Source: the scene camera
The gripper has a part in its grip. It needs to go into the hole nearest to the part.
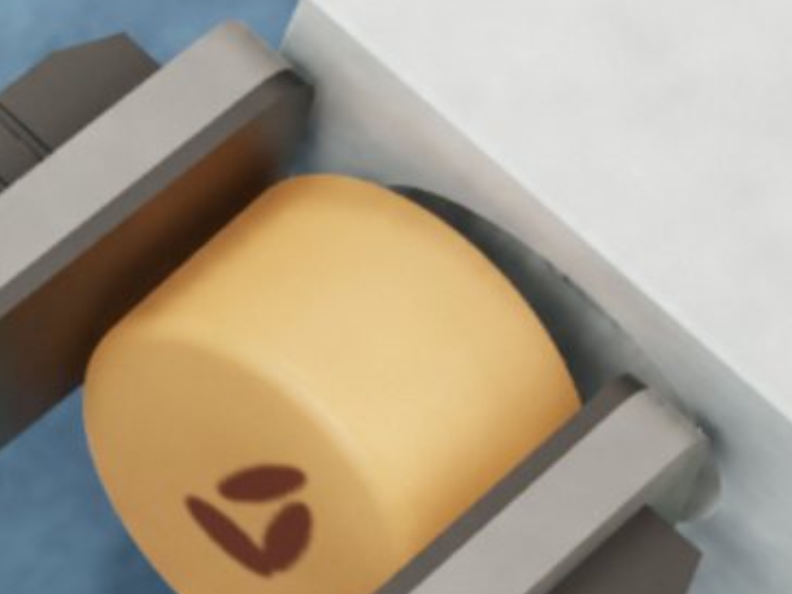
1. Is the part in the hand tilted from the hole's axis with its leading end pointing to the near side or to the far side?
Far side
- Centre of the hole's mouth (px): (538, 355)
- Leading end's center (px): (414, 360)
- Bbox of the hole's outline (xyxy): [359, 186, 720, 522]
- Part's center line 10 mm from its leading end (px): (320, 444)
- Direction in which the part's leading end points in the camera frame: [0.64, -0.56, 0.52]
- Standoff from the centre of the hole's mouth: 0.6 cm
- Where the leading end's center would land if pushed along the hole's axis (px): (475, 294)
